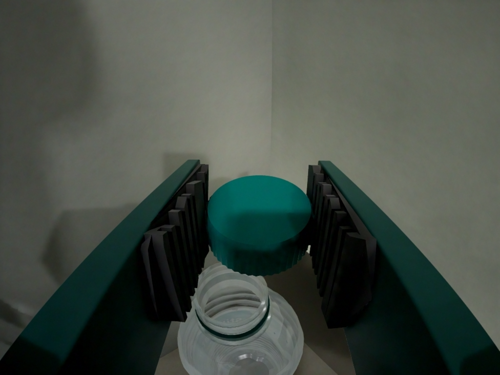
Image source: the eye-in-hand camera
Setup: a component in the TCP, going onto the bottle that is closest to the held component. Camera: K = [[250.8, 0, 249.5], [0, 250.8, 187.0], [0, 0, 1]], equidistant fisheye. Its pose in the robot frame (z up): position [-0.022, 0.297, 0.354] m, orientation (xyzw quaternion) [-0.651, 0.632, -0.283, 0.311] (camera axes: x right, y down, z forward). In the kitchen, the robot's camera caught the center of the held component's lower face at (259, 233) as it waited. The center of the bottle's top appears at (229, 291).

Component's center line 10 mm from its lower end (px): (259, 210)
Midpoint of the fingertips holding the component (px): (258, 196)
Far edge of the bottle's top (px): (227, 259)
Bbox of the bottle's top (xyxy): [191, 259, 268, 327]
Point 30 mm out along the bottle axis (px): (219, 241)
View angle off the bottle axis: 27°
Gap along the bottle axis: 21.9 mm
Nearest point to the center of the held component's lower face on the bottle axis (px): (222, 258)
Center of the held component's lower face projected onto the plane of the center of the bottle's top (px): (258, 269)
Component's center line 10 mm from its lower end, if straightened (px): (259, 211)

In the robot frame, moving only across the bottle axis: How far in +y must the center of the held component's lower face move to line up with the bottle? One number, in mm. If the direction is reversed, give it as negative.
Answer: 10.4

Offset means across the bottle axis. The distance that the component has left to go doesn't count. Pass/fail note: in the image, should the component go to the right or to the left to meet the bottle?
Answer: To the left

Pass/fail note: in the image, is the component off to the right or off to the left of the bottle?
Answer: Off to the right

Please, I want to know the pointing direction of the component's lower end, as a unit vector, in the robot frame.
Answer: [-0.05, 0.01, -1.00]

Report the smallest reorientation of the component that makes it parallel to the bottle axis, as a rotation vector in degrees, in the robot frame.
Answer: [0, -3, 0]

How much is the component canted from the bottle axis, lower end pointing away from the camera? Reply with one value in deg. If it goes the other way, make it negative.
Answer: -3

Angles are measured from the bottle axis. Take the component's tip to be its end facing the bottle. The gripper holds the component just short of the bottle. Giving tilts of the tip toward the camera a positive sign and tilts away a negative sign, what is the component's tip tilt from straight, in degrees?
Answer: +3°

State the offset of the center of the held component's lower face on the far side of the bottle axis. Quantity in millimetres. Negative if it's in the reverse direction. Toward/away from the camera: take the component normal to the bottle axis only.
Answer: 8.3

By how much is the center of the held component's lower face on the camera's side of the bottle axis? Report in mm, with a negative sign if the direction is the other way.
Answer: -8.3
